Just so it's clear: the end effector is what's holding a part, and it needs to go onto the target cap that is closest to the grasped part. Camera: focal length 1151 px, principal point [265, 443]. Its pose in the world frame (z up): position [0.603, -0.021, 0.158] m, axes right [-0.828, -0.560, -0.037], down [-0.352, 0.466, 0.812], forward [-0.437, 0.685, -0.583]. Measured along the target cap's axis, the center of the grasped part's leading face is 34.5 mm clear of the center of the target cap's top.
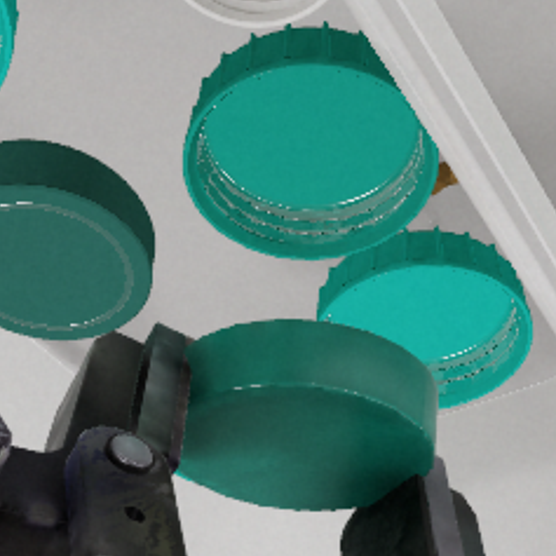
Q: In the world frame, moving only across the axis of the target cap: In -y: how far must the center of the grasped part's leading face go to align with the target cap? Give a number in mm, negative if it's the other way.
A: +11.5
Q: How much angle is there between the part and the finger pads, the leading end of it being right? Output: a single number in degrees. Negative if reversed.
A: -11
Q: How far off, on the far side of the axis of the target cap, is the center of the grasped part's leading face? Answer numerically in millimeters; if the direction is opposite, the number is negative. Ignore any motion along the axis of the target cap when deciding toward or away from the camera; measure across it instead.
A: +13.6
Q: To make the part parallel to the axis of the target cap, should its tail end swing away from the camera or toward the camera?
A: toward
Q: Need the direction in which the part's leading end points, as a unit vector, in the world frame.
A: [0.04, -0.14, -0.99]
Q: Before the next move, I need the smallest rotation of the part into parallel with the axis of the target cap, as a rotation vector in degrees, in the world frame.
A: [8, 2, 0]
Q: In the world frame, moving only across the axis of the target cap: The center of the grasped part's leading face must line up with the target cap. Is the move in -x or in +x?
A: +x
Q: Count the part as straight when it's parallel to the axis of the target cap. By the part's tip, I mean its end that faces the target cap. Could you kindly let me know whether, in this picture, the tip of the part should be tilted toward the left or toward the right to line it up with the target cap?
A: The tip should be tilted toward the left.
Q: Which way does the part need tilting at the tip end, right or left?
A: Left
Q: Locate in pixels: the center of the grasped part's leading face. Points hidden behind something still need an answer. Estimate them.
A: [301, 394]
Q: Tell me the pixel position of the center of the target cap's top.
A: [310, 172]
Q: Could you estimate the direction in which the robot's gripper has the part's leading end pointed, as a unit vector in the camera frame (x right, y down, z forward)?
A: [0.09, -0.88, 0.46]
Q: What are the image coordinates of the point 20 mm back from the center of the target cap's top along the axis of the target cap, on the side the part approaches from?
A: [308, 262]
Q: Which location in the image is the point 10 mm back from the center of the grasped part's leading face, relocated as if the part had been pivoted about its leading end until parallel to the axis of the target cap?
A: [300, 448]
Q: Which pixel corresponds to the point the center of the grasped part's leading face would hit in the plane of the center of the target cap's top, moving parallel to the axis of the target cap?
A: [305, 234]
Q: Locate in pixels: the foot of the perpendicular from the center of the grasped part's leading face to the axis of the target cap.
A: [306, 335]
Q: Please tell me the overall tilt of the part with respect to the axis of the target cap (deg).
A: 9
